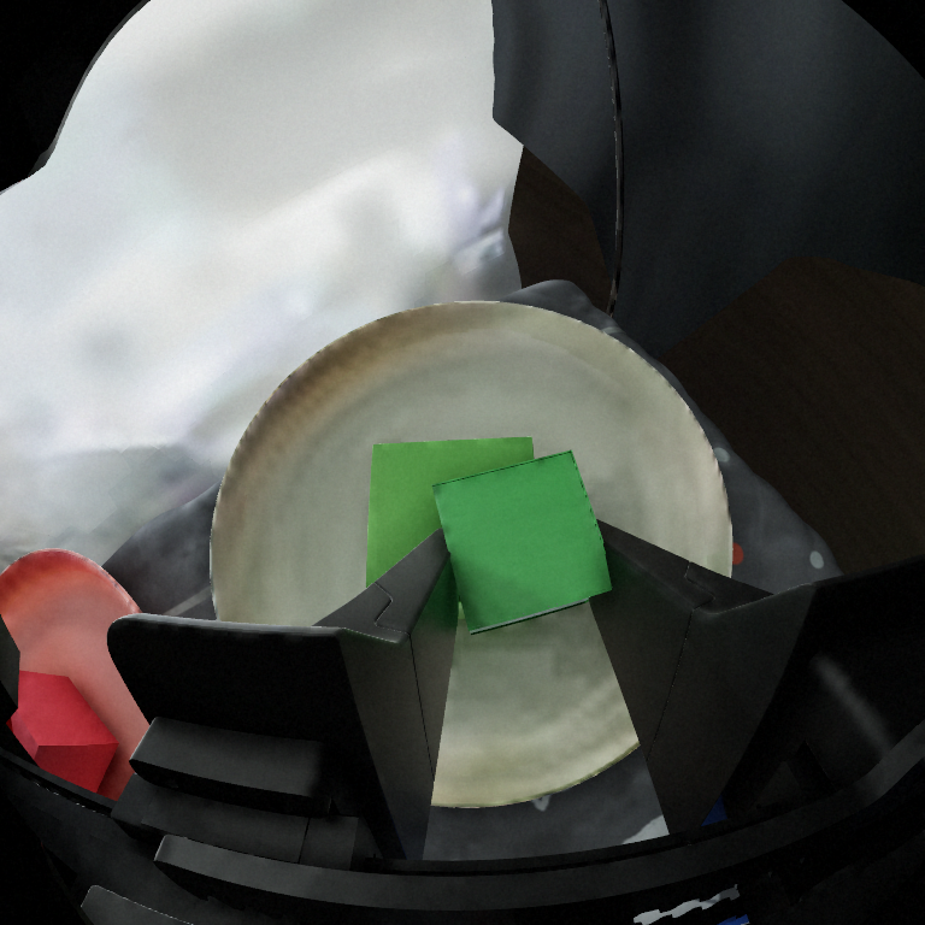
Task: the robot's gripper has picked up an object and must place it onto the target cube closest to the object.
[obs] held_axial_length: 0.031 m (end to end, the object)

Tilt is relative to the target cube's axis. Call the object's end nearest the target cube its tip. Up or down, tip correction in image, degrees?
Down 2°
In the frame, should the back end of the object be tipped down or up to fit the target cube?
up
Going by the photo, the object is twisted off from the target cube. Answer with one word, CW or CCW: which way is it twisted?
CCW
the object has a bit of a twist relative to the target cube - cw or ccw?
ccw
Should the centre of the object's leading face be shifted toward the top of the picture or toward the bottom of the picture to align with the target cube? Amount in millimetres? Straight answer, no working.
Up, 15 mm
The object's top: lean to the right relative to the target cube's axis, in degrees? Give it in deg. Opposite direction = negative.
3
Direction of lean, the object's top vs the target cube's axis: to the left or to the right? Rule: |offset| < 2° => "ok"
Right
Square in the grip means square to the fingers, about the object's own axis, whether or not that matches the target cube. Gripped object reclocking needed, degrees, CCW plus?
-12°
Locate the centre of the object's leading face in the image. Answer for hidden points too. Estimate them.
[513, 563]
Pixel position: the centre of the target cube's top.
[451, 516]
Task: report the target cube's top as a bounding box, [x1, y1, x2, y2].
[363, 435, 544, 603]
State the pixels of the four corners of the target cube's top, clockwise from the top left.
[372, 443], [532, 435], [544, 600], [363, 603]
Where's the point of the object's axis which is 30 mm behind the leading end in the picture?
[524, 536]
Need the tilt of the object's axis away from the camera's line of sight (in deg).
11°
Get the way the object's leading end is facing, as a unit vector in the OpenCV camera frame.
[0.03, 0.38, 0.92]
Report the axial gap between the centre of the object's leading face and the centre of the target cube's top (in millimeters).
5 mm
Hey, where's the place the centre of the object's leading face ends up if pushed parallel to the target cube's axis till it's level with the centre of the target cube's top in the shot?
[513, 567]
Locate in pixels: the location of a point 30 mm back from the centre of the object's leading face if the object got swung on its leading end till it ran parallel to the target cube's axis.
[516, 532]
